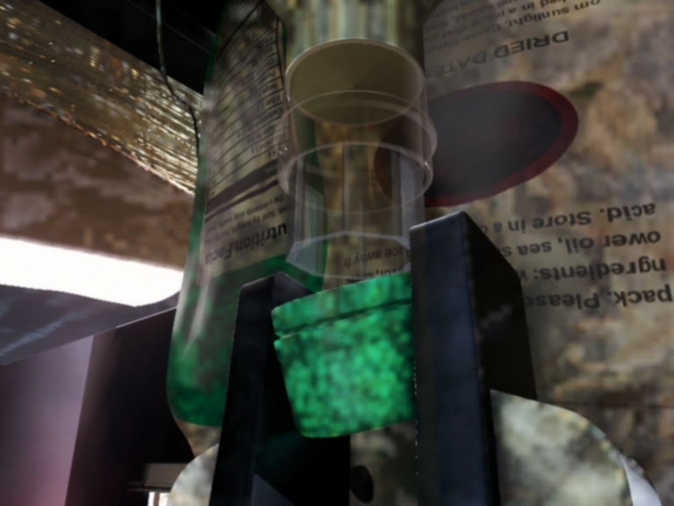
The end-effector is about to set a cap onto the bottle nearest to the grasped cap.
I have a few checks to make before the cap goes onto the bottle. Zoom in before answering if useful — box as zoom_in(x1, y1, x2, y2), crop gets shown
zoom_in(180, 100, 490, 410)
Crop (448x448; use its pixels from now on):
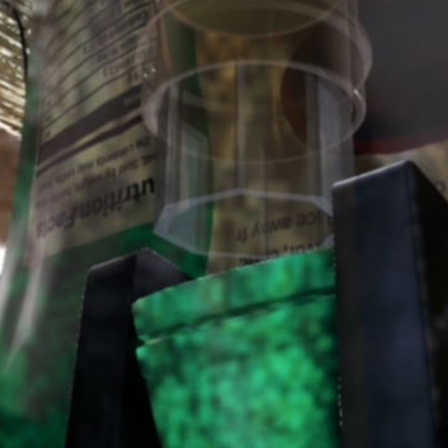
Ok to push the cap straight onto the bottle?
Not yet. Swing the cap's rear end 14 degrees left and 12 degrees to the near side, pivoting on its leading end. Then slide it straight on.
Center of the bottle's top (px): [253, 228]
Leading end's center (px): [254, 276]
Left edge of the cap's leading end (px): [131, 306]
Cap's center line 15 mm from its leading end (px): [291, 426]
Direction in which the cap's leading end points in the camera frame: [-0.24, -0.96, 0.15]
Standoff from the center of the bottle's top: 5.1 mm
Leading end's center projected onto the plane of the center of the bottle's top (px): [254, 228]
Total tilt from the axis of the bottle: 18 degrees
